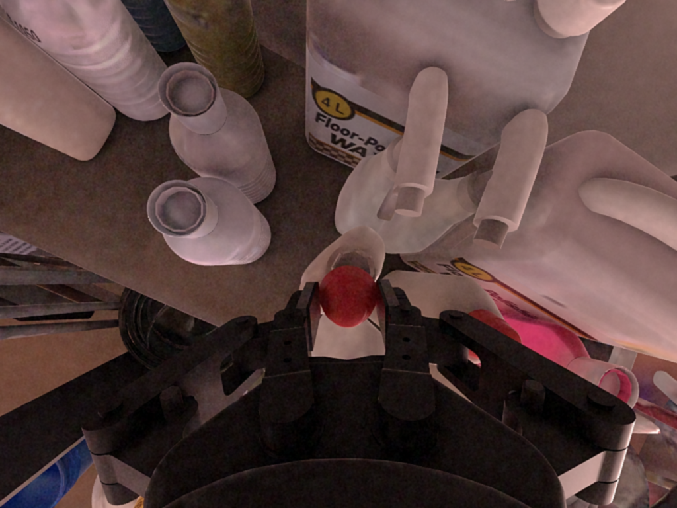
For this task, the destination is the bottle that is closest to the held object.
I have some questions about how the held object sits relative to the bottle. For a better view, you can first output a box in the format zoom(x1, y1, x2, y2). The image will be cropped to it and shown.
zoom(250, 220, 410, 380)
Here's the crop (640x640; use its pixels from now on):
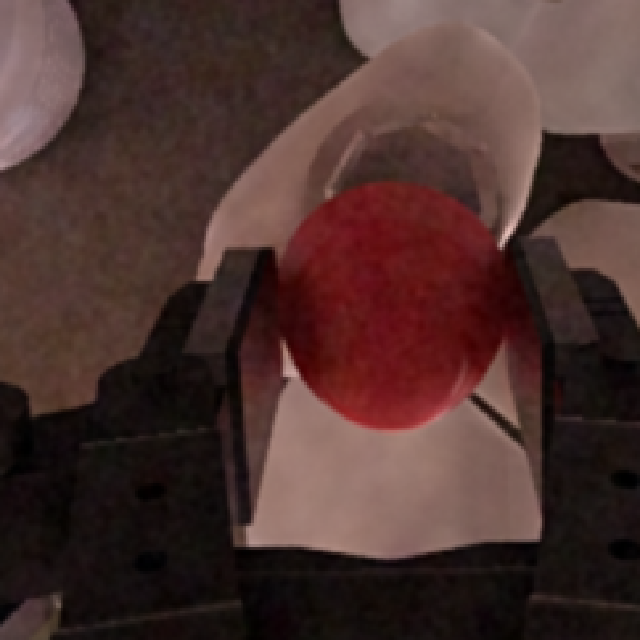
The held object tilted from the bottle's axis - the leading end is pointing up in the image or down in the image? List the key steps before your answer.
Leading end at (392, 297)
20 mm back along its center line: (390, 336)
If it were straight, that would be at (416, 315)
The difference has a component of 21.6 px down in the image
At about 7.7 px/mm, that's 21.6 / 7.7 = 2.8 mm
Its back end leans asin(2.8 / 20) = 8° that way, so its leading end points up in the image
Final answer: Up
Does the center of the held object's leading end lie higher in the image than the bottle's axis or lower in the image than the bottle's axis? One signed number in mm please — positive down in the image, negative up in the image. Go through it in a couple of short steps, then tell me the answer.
Leading end at (392, 297), bottle at (419, 201)
Gap along the axis ≈ 10.2 mm
Pushed straight on, it lands at (382, 289)
Its miss has a component of 88.0 px down in the image
Scale that way ≈ 6.35 px/mm
Offset = 88.0 / 6.35 = 13.9 mm
Final answer: 13.9
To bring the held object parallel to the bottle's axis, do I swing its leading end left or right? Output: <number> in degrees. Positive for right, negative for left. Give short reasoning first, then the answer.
Leading end at (392, 297)
20 mm back along its center line: (390, 336)
If it were straight, that would be at (416, 315)
The difference has a component of 24.9 px left
At about 7.54 px/mm, that's 24.9 / 7.54 = 3.3 mm
Its back end leans asin(3.3 / 20) = 9° that way, so its leading end points right
Final answer: -9
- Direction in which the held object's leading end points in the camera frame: [0.04, -0.12, 0.99]
